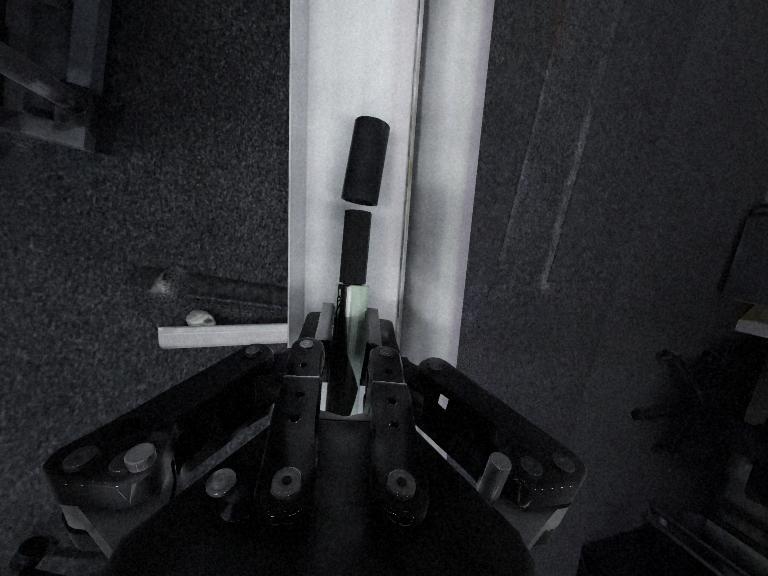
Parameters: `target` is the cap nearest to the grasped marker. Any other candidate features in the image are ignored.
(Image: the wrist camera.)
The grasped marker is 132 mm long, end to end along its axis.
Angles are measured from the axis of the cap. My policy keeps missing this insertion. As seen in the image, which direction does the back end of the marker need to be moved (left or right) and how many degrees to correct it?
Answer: Left, 5 degrees

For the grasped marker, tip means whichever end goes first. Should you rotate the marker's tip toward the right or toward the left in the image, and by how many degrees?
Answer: Toward the right, 5°

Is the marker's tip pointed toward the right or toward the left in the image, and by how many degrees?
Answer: Toward the left, 5°

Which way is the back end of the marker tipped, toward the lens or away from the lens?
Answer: Toward the lens

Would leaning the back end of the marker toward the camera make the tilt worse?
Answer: Yes
